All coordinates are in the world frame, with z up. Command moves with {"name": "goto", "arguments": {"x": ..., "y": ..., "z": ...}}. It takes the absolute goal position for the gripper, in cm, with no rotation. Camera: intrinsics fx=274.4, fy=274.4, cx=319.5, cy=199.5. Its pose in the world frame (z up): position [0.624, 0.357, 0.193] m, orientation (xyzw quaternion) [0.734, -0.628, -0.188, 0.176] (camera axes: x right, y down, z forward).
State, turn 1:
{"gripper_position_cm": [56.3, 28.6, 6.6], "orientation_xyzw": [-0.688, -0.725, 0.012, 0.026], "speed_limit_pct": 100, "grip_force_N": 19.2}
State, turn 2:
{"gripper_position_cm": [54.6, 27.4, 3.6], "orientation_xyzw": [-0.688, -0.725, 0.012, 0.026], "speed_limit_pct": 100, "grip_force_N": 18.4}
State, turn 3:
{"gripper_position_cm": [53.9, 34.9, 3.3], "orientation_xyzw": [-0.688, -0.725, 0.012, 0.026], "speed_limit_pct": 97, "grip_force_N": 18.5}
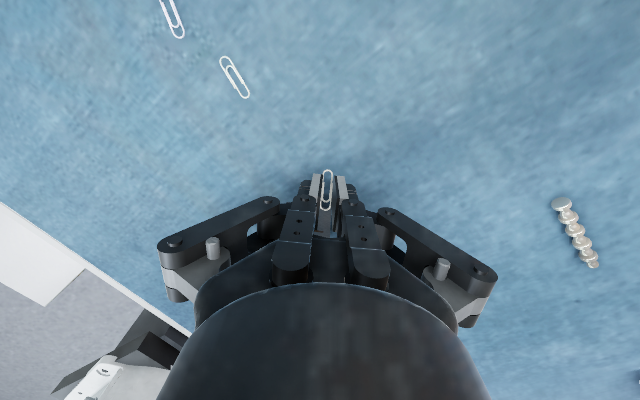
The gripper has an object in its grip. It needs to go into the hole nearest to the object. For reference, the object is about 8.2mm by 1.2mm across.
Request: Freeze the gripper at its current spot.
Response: {"name": "goto", "arguments": {"x": 53.9, "y": 34.9, "z": 3.3}}

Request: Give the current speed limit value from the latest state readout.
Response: 97%

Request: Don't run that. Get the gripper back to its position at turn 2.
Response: {"name": "goto", "arguments": {"x": 54.6, "y": 27.4, "z": 3.6}}
